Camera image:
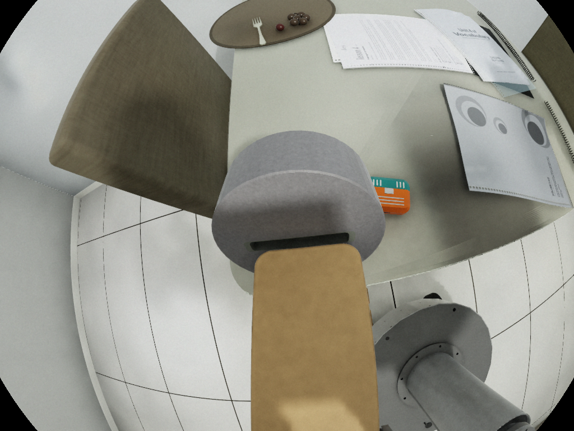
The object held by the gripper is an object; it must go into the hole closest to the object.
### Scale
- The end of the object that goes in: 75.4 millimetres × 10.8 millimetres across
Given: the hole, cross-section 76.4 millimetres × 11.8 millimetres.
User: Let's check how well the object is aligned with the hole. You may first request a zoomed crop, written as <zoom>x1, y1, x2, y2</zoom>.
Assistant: <zoom>180, 131, 480, 431</zoom>
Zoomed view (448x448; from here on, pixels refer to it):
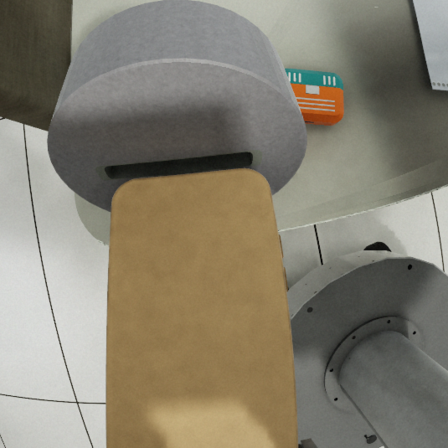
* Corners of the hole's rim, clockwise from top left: [102, 166], [253, 151], [252, 165], [109, 179]
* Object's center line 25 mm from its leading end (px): [192, 225]
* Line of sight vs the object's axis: 62 degrees
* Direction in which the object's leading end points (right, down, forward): [-0.02, -0.81, 0.59]
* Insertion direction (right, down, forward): [0.02, -0.74, 0.68]
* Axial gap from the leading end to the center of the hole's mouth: 0.0082 m

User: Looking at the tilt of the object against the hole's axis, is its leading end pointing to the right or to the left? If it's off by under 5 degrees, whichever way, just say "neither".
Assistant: neither

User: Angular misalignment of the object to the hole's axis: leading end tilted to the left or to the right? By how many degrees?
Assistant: 1 degree left

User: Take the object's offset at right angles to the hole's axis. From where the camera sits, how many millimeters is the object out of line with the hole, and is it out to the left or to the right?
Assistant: 5.6 mm, to the right

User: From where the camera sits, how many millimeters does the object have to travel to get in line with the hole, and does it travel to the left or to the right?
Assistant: 5.6 mm, to the left

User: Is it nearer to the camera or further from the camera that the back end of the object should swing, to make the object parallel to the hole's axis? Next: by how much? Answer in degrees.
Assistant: 6 degrees nearer

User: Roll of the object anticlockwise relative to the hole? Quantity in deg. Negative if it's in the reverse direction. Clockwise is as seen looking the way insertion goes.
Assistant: -2

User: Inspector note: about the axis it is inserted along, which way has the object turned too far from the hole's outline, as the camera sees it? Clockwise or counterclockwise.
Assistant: clockwise

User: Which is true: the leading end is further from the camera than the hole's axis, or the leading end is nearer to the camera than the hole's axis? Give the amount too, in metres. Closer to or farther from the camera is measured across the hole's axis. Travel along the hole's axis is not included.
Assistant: 0.0027 m nearer
